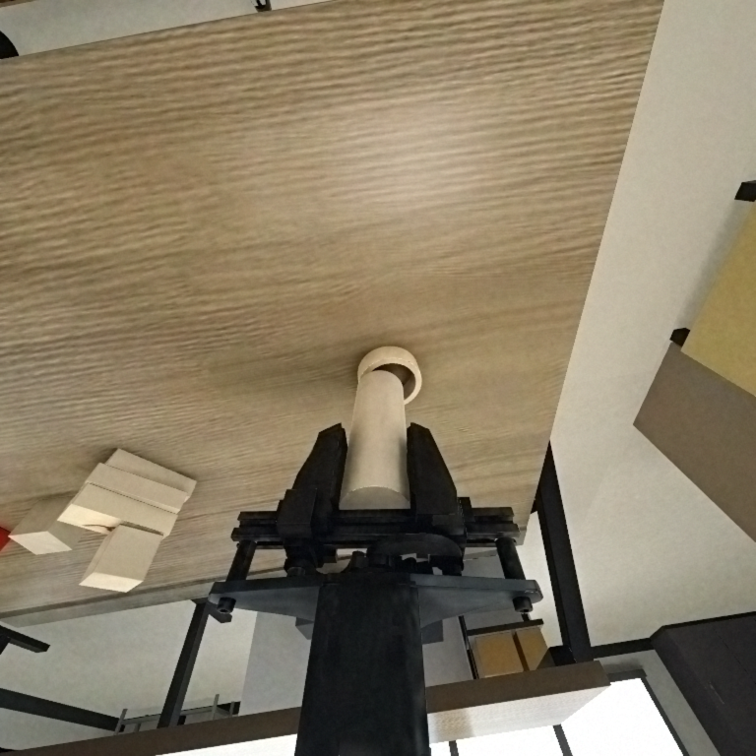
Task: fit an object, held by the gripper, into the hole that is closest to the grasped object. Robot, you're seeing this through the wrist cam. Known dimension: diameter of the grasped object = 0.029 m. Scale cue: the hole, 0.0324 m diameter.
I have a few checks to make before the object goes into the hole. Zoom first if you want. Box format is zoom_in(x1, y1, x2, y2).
zoom_in(250, 310, 510, 570)
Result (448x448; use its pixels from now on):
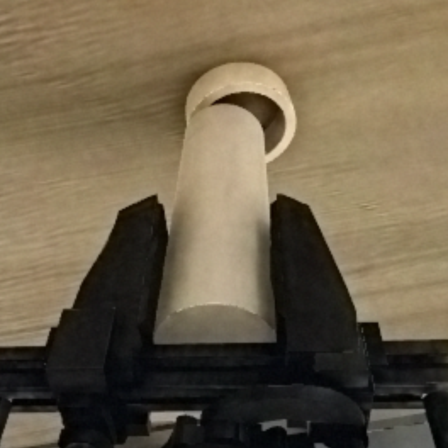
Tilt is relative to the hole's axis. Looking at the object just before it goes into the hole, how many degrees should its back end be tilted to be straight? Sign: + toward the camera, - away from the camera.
-7°
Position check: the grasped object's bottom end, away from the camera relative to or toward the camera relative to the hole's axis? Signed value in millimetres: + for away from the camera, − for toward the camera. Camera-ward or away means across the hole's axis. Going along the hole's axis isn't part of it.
0.5
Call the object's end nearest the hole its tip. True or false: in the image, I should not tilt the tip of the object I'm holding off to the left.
False
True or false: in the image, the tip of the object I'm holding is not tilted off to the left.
True
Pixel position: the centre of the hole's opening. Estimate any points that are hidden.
(242, 129)
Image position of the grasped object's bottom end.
(224, 138)
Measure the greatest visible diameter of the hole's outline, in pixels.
88 px
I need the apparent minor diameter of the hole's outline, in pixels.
69 px
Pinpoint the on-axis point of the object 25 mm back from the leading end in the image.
(222, 178)
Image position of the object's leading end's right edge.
(263, 133)
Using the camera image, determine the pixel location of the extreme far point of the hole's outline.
(247, 162)
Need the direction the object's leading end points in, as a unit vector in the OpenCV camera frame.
[0.03, -0.49, 0.87]
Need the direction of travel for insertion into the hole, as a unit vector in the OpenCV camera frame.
[-0.09, -0.59, 0.81]
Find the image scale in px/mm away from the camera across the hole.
2.1
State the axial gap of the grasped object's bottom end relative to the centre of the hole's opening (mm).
3.0 mm
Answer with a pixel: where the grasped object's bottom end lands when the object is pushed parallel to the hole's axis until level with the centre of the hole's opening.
(223, 133)
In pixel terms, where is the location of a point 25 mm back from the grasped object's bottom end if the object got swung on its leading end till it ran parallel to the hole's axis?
(231, 185)
